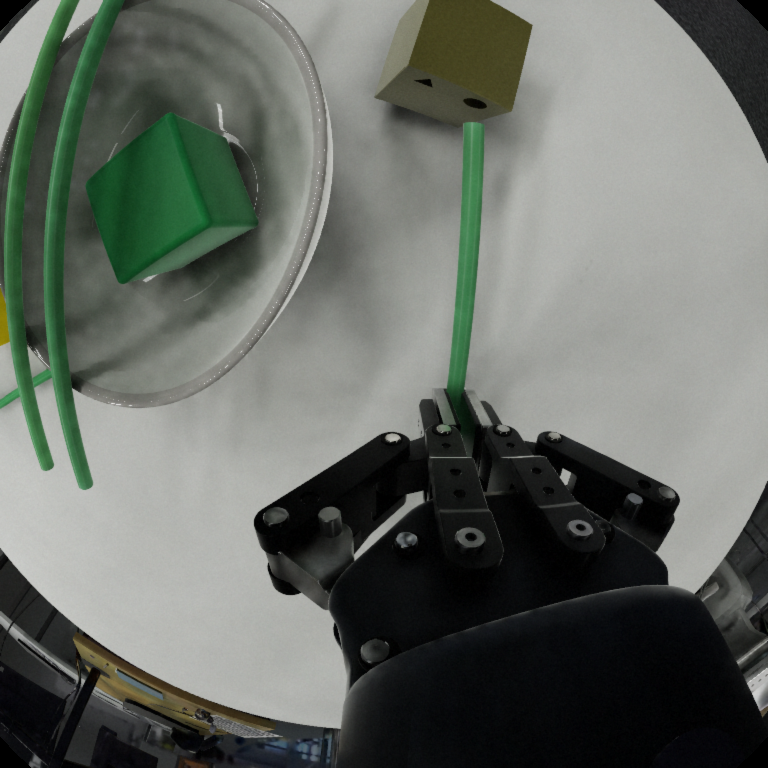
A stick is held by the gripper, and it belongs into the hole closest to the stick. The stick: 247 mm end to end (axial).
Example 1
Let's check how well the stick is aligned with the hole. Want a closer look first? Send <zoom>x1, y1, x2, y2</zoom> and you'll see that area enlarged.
<zoom>390, 60, 510, 180</zoom>
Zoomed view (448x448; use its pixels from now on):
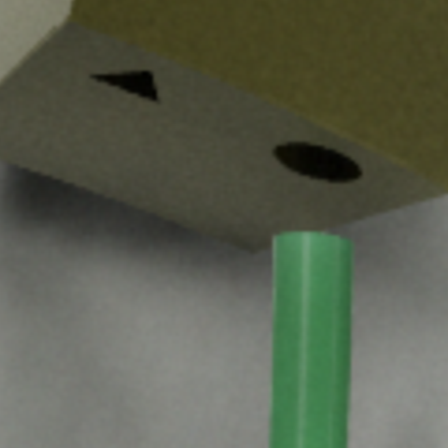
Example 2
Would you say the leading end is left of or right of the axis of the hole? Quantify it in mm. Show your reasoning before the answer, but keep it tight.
Leading end at (314, 241), hole at (317, 162)
Gap along the axis ≈ 9.2 mm
Pushed straight in, it lands at (334, 165)
Its miss has a component of 17.1 px right
Scale that way ≈ 10.06 px/mm
Offset = 17.1 / 10.06 = 1.7 mm
Answer: right, 1.7 mm
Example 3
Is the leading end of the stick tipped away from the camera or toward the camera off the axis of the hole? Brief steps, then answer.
If it were straight, the stick would be seen about 70° from end-on
It's seen about 77° from end-on
Its tail end leans 77 - 70 = 7° away from the camera, so its leading end points toward the camera
Answer: toward
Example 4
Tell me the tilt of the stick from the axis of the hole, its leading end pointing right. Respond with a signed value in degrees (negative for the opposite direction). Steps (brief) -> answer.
Leading end at (314, 241)
20 mm back along its center line: (308, 426)
If it were straight, that would be at (266, 414)
The difference has a component of 43.9 px right
At about 10.14 px/mm, that's 43.9 / 10.14 = 4.3 mm
Its tail end leans asin(4.3 / 20) = 12° that way, so its leading end points left
Answer: -12
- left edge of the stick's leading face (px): (273, 237)
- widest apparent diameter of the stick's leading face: 80 px
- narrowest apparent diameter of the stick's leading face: 16 px
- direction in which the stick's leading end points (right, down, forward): [0.01, -0.87, -0.49]
